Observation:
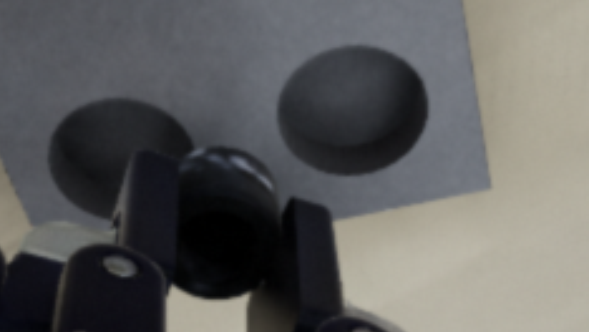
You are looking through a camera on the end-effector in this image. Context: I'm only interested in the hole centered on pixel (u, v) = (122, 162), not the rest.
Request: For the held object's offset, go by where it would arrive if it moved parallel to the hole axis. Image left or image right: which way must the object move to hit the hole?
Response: Image left
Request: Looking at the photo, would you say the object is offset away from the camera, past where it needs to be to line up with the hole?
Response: No
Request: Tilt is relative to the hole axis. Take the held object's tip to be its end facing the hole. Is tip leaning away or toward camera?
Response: away
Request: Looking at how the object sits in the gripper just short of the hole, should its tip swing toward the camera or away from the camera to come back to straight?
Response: Its tip should swing 9° toward the camera.
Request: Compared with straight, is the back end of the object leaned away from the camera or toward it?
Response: Toward the camera
